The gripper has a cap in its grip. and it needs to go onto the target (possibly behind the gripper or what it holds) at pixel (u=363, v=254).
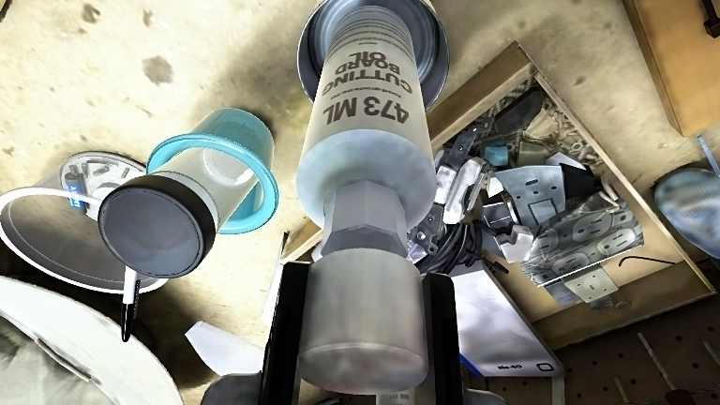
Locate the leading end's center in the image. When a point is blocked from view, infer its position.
[364, 281]
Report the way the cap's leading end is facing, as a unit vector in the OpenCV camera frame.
[0.04, -0.73, 0.68]
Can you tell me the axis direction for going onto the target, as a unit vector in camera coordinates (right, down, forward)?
[0.03, -0.67, 0.74]
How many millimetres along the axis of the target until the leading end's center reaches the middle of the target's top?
11.2 mm
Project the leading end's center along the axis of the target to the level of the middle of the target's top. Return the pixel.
[365, 251]
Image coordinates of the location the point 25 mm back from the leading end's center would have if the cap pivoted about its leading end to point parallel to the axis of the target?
[361, 368]
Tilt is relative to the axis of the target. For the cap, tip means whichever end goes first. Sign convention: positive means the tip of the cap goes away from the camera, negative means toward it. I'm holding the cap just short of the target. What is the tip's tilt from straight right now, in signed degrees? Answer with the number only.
-4.6
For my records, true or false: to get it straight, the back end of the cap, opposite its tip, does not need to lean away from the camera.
True
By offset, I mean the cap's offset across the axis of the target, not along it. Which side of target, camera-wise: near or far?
Near.
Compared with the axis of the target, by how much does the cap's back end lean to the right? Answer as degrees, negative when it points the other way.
-0.1
